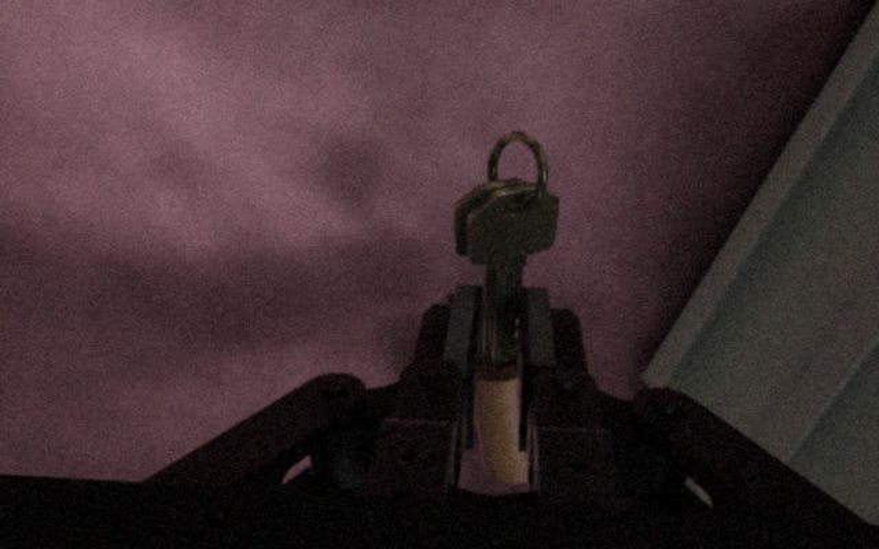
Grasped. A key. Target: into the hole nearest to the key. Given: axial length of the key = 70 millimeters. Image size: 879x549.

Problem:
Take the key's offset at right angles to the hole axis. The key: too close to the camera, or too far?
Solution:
Too close

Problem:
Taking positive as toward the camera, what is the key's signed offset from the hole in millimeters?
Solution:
+3.4 mm

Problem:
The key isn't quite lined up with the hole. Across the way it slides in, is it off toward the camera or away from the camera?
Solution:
toward

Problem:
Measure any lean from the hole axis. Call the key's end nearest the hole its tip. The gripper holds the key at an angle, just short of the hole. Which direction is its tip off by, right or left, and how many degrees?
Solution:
Left, 6 degrees

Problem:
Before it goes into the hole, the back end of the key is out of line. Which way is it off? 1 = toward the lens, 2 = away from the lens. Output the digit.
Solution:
1

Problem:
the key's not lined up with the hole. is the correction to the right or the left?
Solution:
to the right
